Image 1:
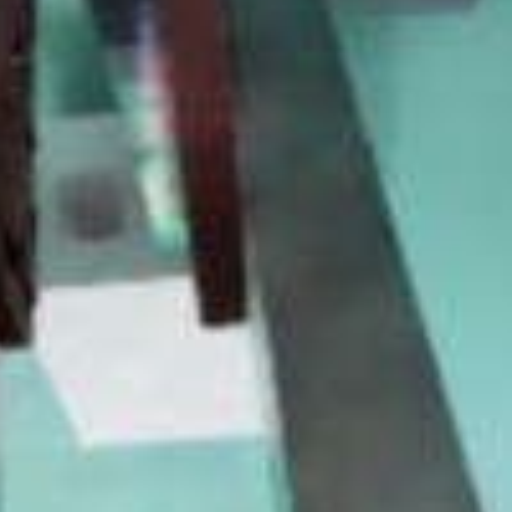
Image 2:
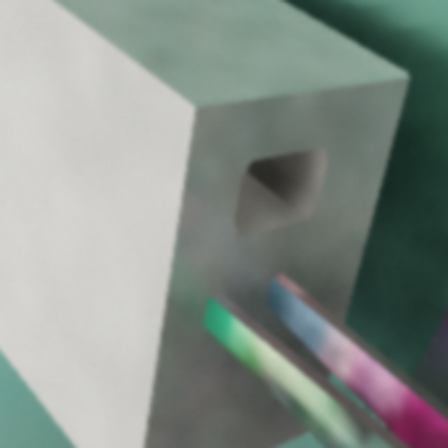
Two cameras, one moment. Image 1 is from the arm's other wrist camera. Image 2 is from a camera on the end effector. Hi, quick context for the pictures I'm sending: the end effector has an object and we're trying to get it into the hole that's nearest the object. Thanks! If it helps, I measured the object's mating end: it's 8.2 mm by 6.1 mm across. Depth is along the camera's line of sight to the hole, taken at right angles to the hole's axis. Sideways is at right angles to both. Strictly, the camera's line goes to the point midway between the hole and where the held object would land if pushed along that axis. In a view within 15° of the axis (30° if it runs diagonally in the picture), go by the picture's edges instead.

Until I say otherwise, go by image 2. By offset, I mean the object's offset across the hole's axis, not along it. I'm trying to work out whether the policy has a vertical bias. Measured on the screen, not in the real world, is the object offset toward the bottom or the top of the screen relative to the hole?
Bottom
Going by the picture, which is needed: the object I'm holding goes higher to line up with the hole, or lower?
higher
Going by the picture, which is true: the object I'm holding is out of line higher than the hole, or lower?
lower
